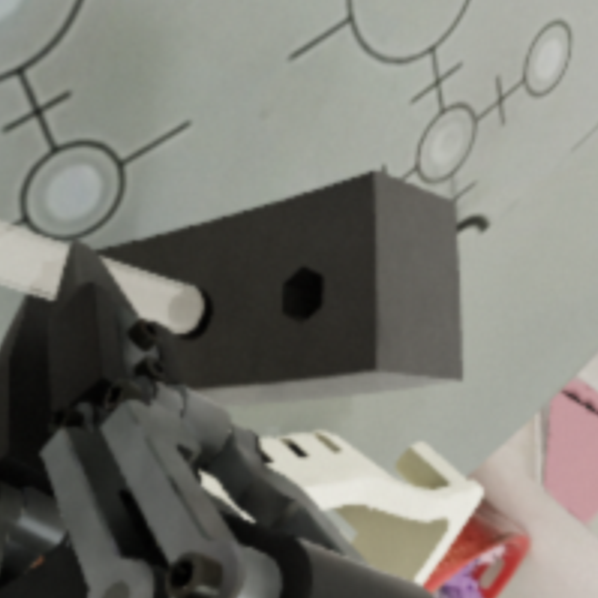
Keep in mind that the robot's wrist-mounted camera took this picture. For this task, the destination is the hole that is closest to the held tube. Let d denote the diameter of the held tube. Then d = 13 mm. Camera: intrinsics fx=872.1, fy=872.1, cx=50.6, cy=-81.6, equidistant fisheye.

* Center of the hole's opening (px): [193, 314]
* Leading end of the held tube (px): [183, 309]
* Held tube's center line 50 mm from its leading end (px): [38, 265]
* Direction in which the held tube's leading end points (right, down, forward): [0.72, 0.48, 0.51]
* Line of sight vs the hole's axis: 48°
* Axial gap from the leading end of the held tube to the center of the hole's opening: 2.0 mm
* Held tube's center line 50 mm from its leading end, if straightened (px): [17, 267]
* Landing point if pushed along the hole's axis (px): [188, 310]

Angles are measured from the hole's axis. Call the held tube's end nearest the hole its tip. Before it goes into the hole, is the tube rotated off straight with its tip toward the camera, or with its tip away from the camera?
It's rotated with its tip away from the camera.

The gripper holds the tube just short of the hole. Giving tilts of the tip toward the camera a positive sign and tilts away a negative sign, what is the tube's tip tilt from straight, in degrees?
-9°

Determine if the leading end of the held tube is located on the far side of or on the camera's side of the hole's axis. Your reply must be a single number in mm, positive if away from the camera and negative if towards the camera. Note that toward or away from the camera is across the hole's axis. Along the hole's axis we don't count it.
2.0

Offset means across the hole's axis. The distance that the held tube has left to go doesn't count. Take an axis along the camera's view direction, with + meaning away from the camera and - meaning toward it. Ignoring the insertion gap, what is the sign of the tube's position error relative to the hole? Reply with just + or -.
+
